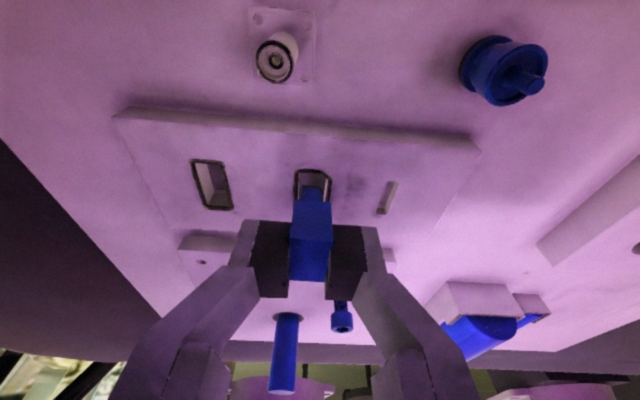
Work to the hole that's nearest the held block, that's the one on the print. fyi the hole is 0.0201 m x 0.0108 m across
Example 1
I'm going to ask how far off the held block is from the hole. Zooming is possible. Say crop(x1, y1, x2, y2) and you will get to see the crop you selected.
crop(230, 120, 390, 280)
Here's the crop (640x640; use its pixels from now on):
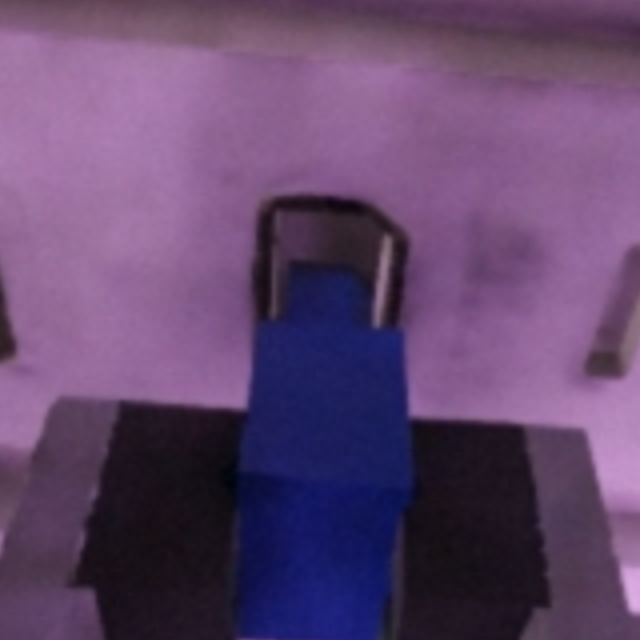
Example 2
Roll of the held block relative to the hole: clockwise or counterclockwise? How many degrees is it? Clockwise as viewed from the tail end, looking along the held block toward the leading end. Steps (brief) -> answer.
Across its leading end, its midline runs from (283, 327) to (366, 333)
Matched to the hole, that would run from (283, 327) to (366, 333)
So it's rolled about 0°
Answer: 0 deg
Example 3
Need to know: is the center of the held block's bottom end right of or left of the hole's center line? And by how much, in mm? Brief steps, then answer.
Leading end at (324, 330), hole at (327, 299)
Gap along the axis ≈ 2.4 mm
Pushed straight in, it lands at (325, 313)
Its miss has a component of 1.3 px left
Scale that way ≈ 10.44 px/mm
Offset = 1.3 / 10.44 = 0.1 mm
Answer: left, 0.1 mm
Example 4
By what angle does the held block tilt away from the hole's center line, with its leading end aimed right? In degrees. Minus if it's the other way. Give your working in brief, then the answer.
Leading end at (324, 330)
20 mm back along its center line: (316, 502)
If it were straight, that would be at (316, 503)
The difference has a component of 0.1 px right
At about 12.76 px/mm, that's 0.1 / 12.76 = 0.0 mm
Its tail end leans asin(0.0 / 20) = 0° that way
Answer: 0
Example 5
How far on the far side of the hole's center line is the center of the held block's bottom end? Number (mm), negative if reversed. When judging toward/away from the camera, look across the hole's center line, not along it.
1.8
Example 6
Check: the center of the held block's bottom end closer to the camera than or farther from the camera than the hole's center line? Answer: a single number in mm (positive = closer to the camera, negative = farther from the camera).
-1.8
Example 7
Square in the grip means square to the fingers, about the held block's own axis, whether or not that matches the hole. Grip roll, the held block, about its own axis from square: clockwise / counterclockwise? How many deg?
clockwise, 1 deg
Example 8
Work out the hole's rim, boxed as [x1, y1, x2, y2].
[268, 210, 391, 374]
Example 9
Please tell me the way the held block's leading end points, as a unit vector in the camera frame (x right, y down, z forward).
[0.00, -0.67, 0.74]
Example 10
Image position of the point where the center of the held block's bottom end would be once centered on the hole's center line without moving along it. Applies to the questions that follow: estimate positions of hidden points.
(326, 316)
